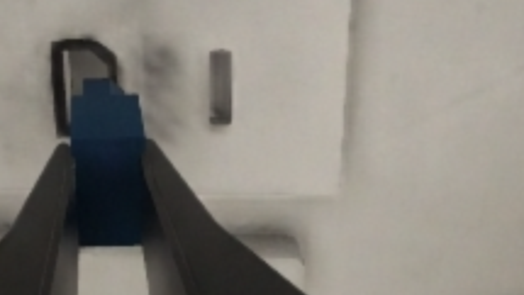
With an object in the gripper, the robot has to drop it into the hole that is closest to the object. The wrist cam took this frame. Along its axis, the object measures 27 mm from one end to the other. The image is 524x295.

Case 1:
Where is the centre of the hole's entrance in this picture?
(86, 89)
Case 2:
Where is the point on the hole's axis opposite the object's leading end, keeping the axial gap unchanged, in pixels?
(78, 117)
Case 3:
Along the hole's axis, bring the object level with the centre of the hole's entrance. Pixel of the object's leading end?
(110, 87)
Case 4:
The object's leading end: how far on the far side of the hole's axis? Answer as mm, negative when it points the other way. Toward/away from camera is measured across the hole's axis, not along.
-2
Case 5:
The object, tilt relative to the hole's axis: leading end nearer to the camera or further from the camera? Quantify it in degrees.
Nearer, 1.3°
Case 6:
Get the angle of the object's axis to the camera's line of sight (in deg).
28.4°
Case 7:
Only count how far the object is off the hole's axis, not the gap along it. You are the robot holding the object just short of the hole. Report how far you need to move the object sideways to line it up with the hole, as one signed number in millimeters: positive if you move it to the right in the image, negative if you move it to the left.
-5 mm
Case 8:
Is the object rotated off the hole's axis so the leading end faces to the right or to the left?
Left
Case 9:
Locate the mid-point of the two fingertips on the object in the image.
(101, 155)
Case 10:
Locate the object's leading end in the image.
(104, 116)
